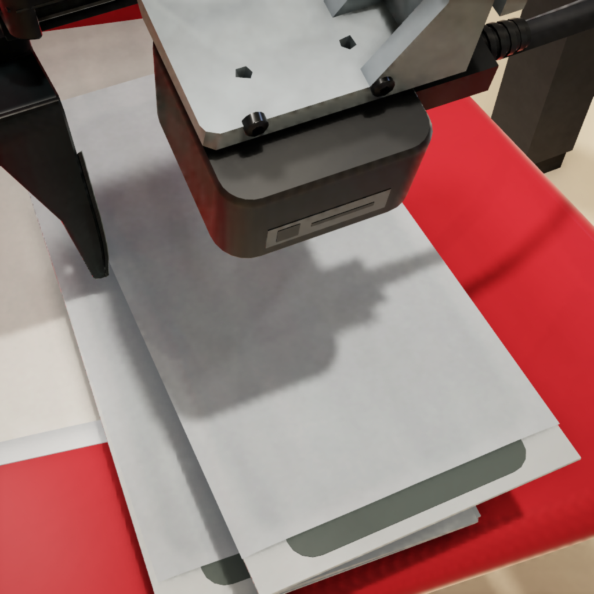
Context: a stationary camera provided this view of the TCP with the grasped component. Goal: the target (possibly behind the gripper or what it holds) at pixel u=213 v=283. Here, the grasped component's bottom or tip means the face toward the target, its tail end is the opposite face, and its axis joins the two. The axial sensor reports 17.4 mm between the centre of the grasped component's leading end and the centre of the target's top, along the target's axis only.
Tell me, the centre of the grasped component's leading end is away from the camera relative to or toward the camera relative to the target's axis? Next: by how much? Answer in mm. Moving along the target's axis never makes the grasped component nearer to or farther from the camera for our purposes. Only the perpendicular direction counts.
3.9 mm toward
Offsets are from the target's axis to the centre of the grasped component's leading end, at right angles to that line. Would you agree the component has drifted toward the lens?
Yes
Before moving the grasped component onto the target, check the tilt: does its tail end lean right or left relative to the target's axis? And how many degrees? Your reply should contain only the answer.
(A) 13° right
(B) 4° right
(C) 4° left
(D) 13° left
C
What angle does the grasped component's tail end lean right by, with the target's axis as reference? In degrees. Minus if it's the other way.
-4
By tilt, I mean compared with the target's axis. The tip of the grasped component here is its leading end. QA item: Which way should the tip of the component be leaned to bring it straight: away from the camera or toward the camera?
The tip should be leaned 3° away from the camera.
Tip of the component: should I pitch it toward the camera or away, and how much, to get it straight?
Away, 3°
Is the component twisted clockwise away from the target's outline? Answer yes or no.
No
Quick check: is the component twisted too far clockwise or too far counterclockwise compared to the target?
counterclockwise
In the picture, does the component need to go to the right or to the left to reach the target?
It needs to go to the left.
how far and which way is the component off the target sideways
16.7 mm right
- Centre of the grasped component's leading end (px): [273, 259]
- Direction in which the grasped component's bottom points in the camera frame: [0.01, 0.62, 0.78]
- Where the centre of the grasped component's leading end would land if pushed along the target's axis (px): [270, 296]
